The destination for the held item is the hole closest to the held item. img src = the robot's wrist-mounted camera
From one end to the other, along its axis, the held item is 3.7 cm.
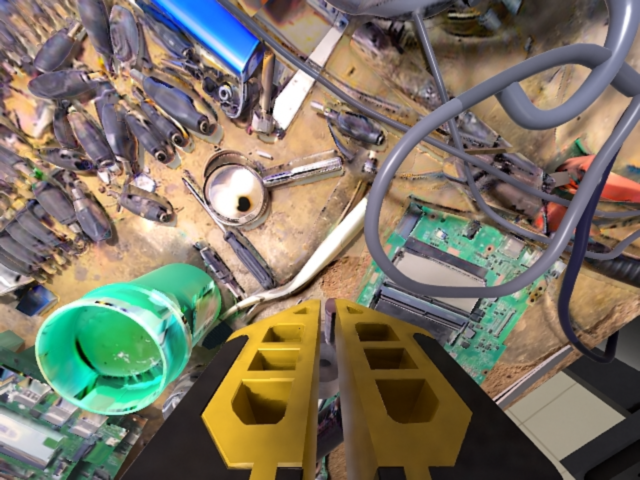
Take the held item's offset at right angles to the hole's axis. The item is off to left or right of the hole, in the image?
Right
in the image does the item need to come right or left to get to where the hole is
left
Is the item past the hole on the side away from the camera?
Yes
